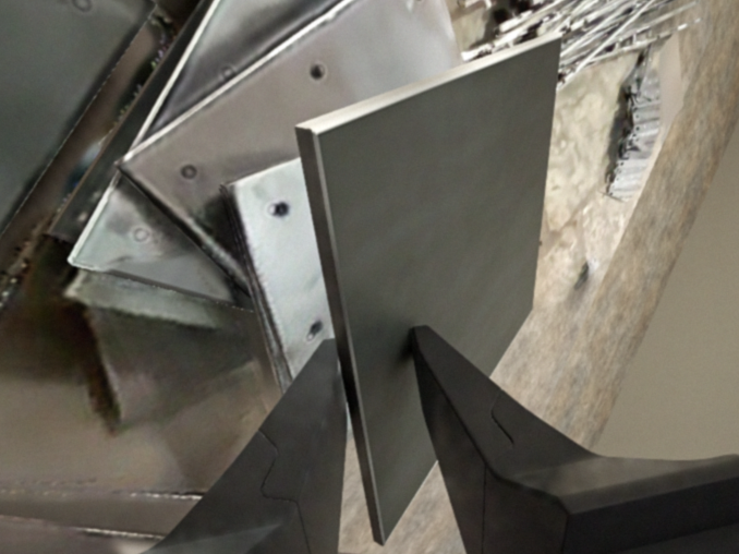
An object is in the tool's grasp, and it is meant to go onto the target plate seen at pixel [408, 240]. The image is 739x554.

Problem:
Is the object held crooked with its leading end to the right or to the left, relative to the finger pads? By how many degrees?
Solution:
49 degrees left
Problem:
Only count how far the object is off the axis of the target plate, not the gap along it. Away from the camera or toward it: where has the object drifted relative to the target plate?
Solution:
Toward it
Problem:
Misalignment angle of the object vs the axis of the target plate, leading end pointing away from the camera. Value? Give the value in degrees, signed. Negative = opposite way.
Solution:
-11
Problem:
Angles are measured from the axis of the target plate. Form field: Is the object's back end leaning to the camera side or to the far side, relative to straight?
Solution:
The back end leans 11° to the far side.
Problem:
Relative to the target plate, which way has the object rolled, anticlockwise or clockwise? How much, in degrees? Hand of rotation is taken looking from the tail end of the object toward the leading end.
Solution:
2 degrees clockwise
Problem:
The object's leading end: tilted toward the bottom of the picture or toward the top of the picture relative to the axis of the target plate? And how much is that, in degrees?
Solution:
5 degrees down
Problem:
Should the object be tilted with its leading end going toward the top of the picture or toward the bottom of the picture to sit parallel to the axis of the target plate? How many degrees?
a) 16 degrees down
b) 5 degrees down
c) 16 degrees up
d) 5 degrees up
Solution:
d
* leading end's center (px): (470, 265)
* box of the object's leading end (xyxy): [291, 31, 552, 541]
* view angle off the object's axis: 68 degrees
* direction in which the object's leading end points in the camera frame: [-0.88, -0.25, 0.41]
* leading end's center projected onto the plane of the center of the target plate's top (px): (382, 230)
